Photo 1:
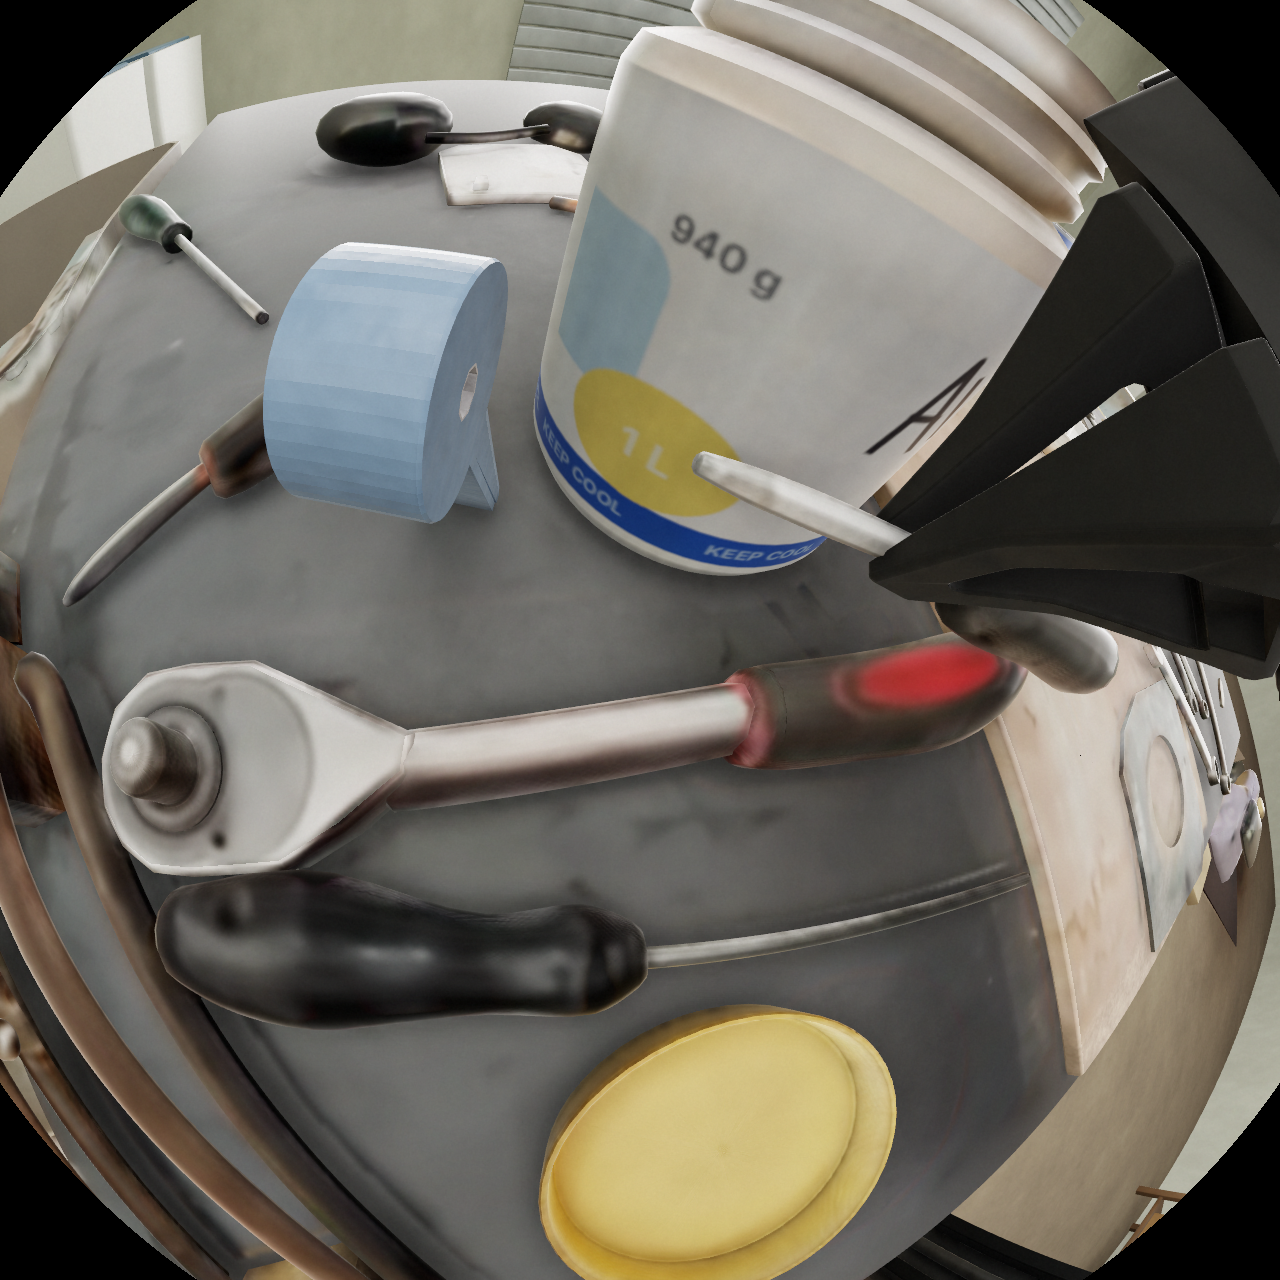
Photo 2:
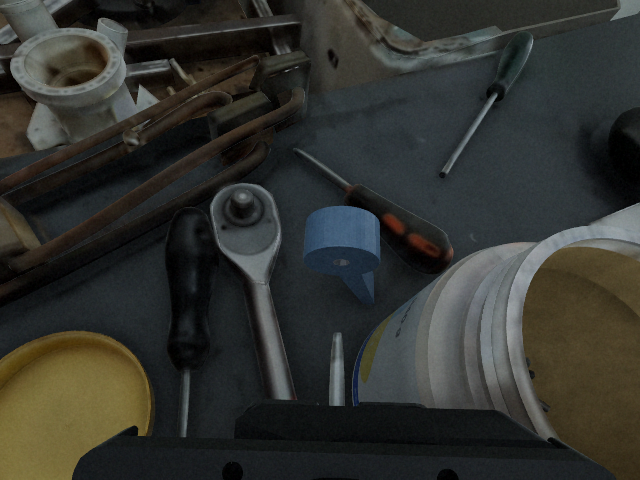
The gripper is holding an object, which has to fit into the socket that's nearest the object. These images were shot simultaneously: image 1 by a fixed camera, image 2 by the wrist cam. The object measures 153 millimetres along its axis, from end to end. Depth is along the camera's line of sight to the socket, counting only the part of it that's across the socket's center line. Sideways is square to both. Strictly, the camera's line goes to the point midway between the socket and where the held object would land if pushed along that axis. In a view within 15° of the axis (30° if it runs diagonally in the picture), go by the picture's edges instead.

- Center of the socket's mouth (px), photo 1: [468, 392]
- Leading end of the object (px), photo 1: [695, 461]
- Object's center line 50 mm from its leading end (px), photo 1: [915, 560]
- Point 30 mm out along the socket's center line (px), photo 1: [671, 441]
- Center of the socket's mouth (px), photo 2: [341, 262]
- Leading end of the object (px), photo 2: [337, 332]
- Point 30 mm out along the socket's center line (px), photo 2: [339, 321]
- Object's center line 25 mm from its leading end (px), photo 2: [336, 389]
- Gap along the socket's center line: 35 mm
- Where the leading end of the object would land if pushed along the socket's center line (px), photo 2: [339, 263]
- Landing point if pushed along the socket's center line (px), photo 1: [467, 404]
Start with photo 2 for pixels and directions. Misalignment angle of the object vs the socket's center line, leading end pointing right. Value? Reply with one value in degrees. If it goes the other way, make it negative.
-1
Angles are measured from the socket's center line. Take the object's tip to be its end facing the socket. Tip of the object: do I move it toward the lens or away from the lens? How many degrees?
Away from the lens, 9°
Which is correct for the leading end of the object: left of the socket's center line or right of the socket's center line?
Left
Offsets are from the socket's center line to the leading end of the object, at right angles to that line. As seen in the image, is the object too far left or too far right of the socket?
Too far left
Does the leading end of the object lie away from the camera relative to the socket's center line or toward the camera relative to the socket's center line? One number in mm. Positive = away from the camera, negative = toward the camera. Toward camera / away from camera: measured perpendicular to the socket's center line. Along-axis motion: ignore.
+2
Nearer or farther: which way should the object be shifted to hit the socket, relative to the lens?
Nearer
